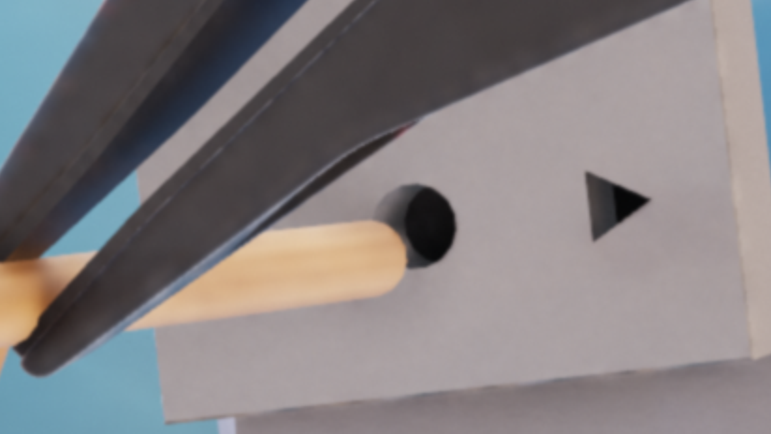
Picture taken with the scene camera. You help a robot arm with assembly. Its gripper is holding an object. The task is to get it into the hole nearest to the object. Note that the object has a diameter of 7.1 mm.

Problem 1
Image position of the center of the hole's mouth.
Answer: [413, 226]

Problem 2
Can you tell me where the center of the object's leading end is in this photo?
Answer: [369, 258]

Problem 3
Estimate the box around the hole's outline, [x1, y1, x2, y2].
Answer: [372, 184, 455, 268]

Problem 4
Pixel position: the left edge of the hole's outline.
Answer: [371, 226]

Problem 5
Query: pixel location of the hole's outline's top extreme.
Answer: [413, 183]

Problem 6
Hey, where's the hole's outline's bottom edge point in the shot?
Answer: [413, 269]

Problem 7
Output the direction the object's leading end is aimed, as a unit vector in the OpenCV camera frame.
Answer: [0.13, 0.01, 0.99]

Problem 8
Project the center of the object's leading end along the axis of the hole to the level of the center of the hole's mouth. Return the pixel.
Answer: [390, 255]

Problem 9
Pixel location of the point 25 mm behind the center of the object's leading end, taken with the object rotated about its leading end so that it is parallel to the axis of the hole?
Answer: [331, 263]

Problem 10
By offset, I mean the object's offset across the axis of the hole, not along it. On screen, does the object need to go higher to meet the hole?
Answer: Yes

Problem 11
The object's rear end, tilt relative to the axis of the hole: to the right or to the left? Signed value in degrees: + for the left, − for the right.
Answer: 0

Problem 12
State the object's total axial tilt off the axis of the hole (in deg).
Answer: 0
